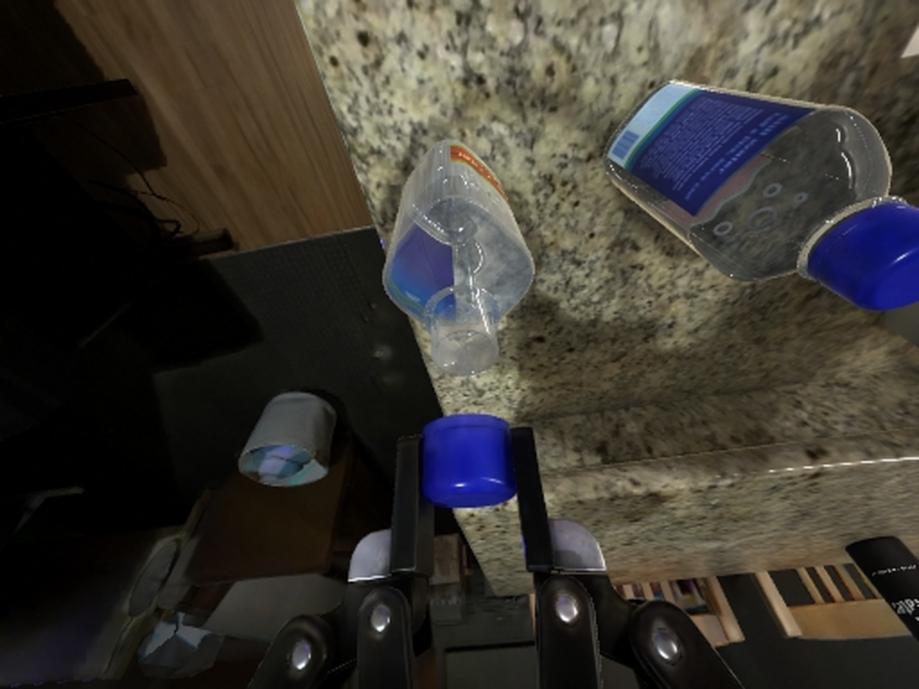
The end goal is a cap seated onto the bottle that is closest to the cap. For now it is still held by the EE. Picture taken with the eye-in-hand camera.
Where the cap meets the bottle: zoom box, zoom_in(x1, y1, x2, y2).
zoom_in(400, 260, 660, 520)
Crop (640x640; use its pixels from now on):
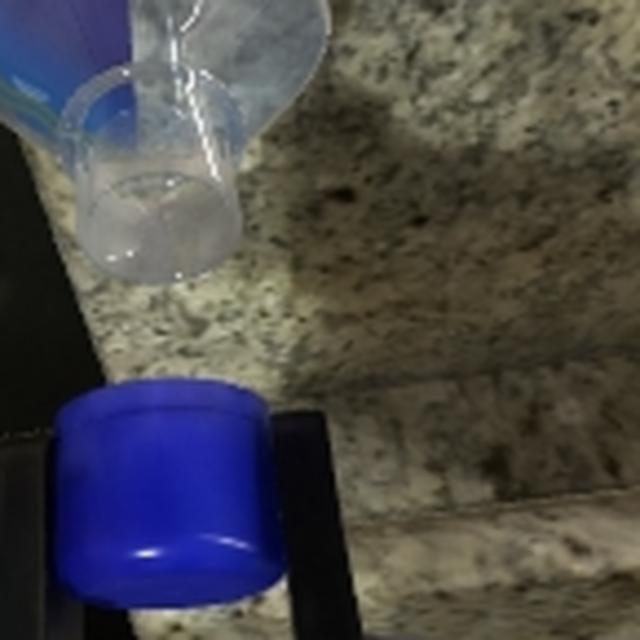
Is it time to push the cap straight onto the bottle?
No. Swing the cap's rear end 12 deg nearer to the camera, pivoting on its leading end. Shift the cap 1.7 mm to the right and 14.0 mm nearer to the camera. Then guide it straight on.
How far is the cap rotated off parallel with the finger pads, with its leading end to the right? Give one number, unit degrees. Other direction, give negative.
0
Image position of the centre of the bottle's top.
(159, 229)
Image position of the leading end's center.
(162, 420)
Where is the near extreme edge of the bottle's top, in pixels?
(155, 164)
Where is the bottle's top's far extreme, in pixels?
(163, 285)
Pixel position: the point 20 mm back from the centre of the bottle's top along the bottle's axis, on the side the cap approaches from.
(168, 334)
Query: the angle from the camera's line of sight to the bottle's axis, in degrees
44 deg
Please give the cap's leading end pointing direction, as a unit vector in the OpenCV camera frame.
[-0.04, -0.81, 0.58]
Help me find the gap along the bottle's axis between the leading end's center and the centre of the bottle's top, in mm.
24.0 mm
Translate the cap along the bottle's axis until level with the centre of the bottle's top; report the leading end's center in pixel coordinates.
(153, 291)
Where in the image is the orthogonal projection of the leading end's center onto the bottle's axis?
(170, 359)
